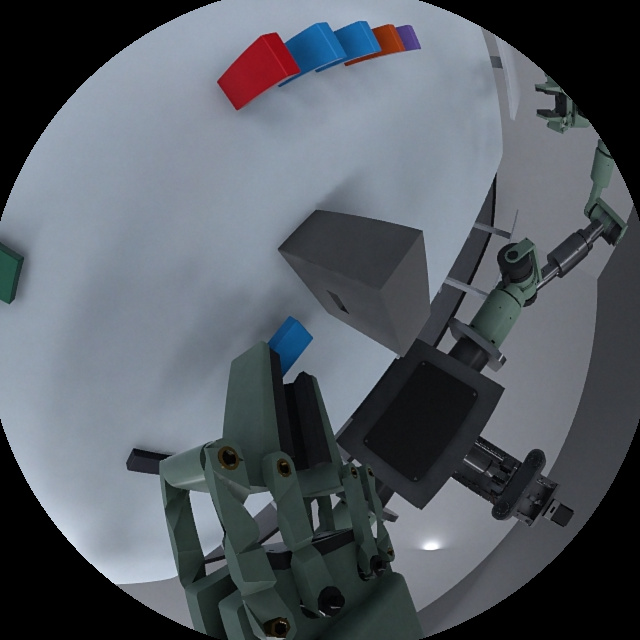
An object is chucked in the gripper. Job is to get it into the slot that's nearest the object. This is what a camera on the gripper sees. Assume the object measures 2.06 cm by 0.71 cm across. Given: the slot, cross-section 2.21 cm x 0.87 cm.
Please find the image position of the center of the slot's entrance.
(338, 302)
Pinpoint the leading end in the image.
(302, 327)
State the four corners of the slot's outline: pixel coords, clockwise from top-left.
(326, 289), (336, 294), (349, 314), (339, 309)
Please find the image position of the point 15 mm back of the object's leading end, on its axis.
(285, 348)
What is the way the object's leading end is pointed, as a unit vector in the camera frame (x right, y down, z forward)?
[0.60, -0.77, 0.21]
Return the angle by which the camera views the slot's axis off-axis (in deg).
75.7 deg
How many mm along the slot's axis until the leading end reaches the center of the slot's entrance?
25.3 mm
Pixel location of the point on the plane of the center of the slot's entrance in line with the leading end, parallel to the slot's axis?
(330, 292)
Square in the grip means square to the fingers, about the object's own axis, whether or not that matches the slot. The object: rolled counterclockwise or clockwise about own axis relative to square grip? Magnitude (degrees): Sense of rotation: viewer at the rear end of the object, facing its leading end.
Clockwise, 12.1 deg
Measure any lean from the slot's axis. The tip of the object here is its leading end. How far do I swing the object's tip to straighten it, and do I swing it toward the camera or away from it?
4.0°, toward the camera
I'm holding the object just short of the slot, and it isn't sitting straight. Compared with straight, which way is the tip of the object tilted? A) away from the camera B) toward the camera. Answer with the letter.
A
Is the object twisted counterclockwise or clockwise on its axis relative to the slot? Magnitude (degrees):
Clockwise, 0.9 deg
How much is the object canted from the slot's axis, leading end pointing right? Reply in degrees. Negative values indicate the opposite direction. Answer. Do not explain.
-0.4
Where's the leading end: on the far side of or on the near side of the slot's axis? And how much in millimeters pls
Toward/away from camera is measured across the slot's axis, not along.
Can't tell exactly from this view: somewhere between 14.0 mm to the near side and 3.0 mm to the near side. A closer look or another angle would help.
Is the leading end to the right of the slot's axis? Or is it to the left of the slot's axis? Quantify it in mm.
Left, 7.4 mm
